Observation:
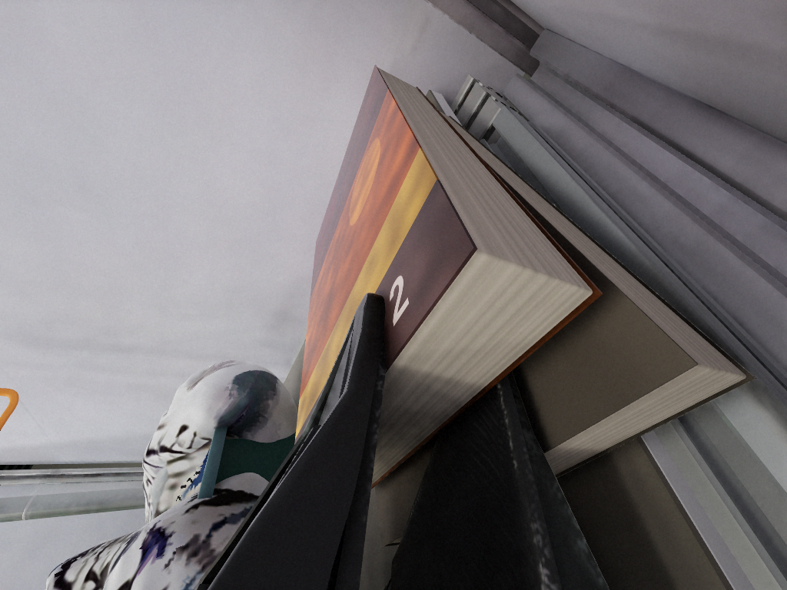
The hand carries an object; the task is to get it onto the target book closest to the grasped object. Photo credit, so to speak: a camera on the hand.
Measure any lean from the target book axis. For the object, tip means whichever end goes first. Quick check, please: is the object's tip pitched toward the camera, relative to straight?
Yes
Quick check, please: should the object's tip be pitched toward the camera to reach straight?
No
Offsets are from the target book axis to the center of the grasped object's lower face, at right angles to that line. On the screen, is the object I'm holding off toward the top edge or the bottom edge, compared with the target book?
top
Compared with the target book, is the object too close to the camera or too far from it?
Too far
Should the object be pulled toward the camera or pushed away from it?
pulled
